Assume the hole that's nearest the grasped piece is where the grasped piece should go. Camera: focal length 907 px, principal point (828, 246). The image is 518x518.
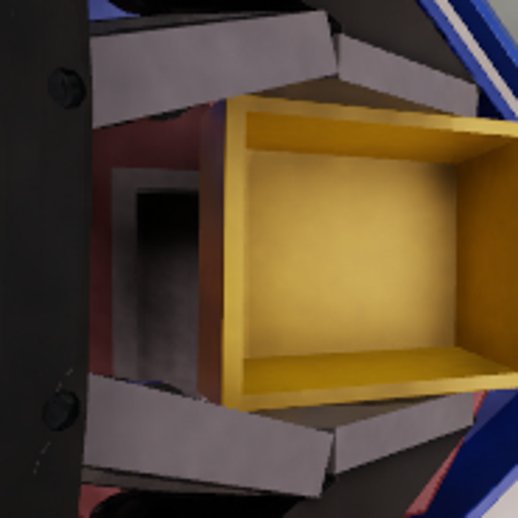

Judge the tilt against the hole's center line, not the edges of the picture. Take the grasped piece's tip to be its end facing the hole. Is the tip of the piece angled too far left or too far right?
Too far right

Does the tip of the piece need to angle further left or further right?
Further left

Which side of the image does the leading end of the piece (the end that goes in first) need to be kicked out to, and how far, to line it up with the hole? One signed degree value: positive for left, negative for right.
4°

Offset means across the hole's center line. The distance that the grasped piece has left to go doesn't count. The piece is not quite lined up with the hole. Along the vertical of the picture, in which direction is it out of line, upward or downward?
Upward

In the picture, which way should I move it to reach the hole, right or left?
left

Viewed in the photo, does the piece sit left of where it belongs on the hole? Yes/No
No

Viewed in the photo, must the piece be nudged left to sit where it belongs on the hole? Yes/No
Yes
